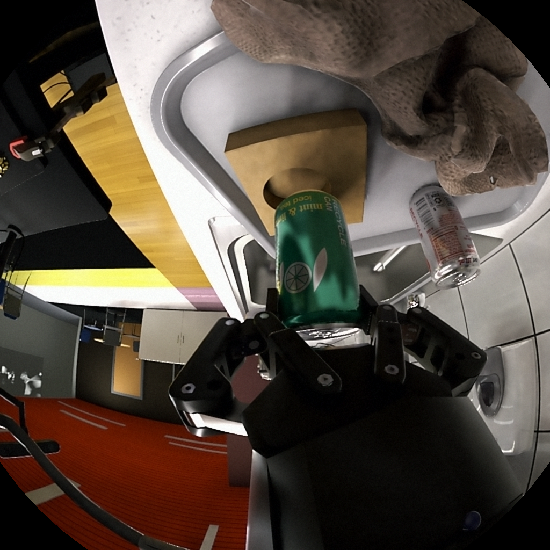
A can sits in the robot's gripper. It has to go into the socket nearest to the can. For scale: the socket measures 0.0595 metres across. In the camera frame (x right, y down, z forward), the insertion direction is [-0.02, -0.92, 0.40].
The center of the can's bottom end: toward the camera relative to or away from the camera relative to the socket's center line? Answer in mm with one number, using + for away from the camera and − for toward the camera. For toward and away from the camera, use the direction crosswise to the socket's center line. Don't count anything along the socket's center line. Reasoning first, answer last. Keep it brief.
Leading end at (308, 207), socket at (297, 193)
Gap along the axis ≈ 14.2 mm
Pushed straight in, it lands at (306, 195)
Its miss has a component of 3.4 px away from the camera
Scale that way ≈ 0.77 px/mm
Offset = 3.4 / 0.77 = 4.4 mm
=> 4.4
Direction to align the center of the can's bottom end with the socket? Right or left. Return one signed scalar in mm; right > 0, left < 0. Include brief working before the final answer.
Leading end at (308, 207), socket at (297, 193)
Gap along the axis ≈ 14.2 mm
Pushed straight in, it lands at (306, 195)
Its miss has a component of 8.8 px right
Scale that way ≈ 1.14 px/mm
Offset = 8.8 / 1.14 = 7.7 mm
=> -7.7
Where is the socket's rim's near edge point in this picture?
(293, 167)
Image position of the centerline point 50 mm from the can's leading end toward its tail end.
(314, 260)
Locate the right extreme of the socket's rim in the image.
(331, 190)
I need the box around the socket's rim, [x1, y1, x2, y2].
[263, 167, 331, 214]
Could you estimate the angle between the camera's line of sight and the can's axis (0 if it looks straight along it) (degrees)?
50 deg
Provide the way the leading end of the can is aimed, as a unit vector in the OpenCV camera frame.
[-0.03, -0.92, 0.40]
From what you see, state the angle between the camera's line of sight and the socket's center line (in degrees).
46 deg
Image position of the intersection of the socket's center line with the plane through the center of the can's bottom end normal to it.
(298, 205)
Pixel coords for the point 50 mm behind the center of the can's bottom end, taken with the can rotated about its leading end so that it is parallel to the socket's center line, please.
(314, 260)
